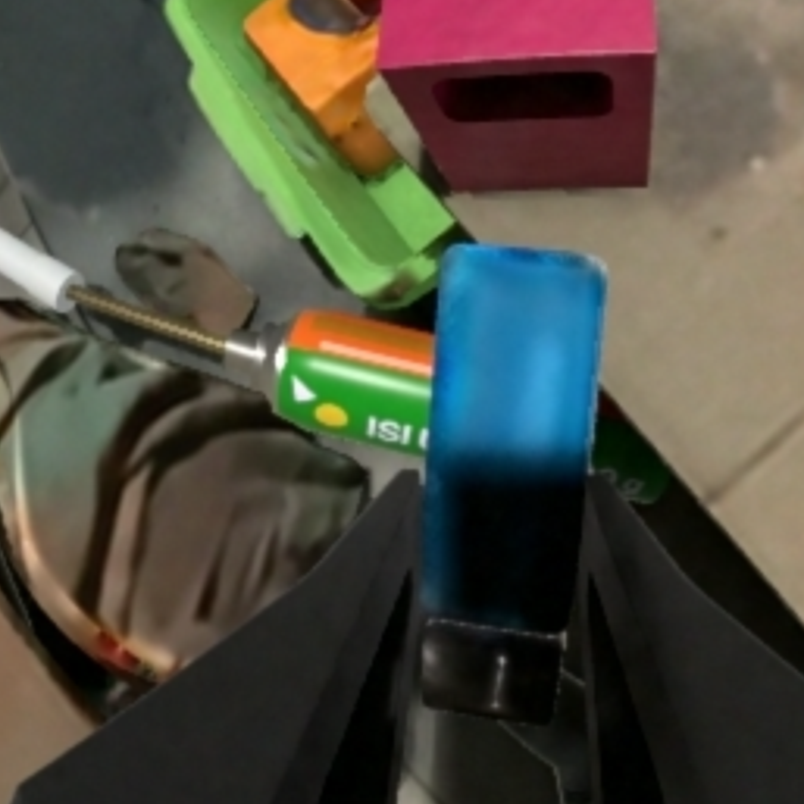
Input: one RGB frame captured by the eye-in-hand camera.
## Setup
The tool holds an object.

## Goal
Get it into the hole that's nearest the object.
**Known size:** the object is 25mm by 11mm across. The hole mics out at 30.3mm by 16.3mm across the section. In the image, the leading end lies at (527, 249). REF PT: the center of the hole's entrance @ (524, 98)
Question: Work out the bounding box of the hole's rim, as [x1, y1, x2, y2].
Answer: [425, 70, 614, 124]
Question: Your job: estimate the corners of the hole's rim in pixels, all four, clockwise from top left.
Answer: (425, 80), (612, 70), (614, 116), (448, 124)
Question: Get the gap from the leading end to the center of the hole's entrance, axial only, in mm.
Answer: 28.1
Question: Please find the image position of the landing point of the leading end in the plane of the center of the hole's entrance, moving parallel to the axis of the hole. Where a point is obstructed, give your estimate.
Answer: (529, 87)
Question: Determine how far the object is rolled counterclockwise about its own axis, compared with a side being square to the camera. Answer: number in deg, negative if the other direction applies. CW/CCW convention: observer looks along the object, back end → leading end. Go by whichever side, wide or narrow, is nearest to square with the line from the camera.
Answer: +7
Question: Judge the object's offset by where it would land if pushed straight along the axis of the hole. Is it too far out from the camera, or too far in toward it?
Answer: Too far in toward the camera, 3.7 mm.
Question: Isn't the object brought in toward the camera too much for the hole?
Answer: Yes
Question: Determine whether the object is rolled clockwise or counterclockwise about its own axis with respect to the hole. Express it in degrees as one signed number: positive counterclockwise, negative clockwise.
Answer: -1
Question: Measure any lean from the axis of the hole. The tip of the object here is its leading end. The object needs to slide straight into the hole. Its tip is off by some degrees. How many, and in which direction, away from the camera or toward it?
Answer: 13 degrees, toward the camera.
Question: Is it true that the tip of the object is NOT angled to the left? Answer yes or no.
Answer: yes
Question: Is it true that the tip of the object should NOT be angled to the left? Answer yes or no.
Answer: no
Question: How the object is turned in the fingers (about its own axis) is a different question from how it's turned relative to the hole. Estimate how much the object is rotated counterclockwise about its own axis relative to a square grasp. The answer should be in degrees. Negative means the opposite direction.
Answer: +8
